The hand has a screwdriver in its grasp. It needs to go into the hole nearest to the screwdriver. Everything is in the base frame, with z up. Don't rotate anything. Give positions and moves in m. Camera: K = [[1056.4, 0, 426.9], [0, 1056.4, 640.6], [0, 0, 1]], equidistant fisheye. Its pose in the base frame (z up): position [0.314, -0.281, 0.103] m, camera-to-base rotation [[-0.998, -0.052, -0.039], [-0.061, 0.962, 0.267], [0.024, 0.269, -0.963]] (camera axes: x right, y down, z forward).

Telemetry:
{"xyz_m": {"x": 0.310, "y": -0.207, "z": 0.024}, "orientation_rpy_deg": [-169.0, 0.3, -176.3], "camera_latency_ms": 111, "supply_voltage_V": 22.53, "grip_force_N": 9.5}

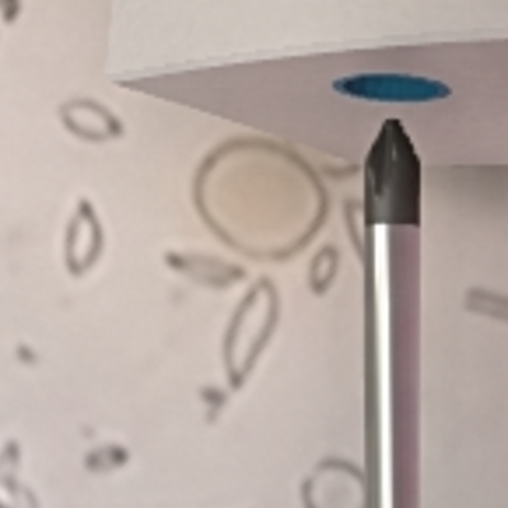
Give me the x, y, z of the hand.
{"x": 0.310, "y": -0.207, "z": 0.024}
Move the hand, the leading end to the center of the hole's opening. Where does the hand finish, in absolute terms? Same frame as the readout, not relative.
{"x": 0.310, "y": -0.208, "z": 0.027}
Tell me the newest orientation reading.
[-169.0, 0.3, -176.3]
